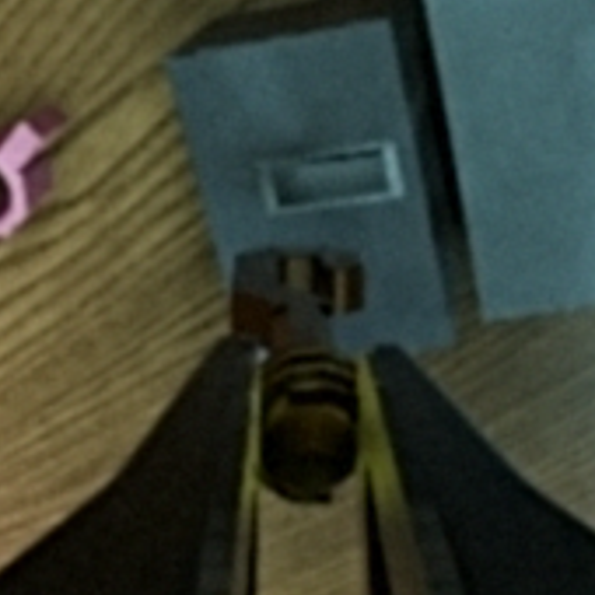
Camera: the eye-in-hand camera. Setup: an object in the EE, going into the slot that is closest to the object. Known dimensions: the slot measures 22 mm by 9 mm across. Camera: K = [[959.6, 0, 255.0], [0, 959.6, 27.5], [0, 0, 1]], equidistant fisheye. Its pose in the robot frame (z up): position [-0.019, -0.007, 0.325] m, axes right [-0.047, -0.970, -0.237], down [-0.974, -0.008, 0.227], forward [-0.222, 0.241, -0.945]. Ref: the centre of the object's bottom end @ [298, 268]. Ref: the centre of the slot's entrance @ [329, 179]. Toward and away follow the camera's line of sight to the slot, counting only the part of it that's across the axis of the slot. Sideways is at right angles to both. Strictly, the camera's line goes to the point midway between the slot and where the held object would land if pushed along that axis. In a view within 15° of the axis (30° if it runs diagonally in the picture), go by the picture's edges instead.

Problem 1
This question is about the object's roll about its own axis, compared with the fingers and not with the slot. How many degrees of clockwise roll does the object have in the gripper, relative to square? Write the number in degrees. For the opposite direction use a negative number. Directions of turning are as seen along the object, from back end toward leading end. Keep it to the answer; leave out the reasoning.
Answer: 0

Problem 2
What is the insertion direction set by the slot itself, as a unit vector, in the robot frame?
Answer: [0.00, 0.00, -1.00]

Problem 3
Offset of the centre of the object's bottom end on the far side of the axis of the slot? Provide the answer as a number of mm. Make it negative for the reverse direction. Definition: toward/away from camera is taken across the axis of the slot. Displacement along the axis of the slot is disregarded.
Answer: +9.8

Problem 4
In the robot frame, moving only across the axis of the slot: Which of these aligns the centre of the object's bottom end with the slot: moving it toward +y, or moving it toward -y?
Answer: -y

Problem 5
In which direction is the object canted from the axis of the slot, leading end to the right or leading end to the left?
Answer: left

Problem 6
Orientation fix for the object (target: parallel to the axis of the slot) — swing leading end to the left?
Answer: no

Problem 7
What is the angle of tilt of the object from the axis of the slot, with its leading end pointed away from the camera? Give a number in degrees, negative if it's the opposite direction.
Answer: +16

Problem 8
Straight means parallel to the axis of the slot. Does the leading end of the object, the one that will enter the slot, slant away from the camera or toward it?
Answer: away

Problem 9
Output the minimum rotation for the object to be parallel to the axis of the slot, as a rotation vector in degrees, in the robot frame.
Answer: [-13, -12, 0]

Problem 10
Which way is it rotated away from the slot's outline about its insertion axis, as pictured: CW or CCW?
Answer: CW

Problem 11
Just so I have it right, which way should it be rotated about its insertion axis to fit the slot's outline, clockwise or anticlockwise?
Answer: Anticlockwise
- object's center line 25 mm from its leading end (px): [301, 313]
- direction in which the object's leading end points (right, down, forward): [0.03, -0.03, 1.00]
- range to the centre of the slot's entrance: 17.9 cm
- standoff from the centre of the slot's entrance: 17.9 mm
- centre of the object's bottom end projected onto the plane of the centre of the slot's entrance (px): [316, 225]
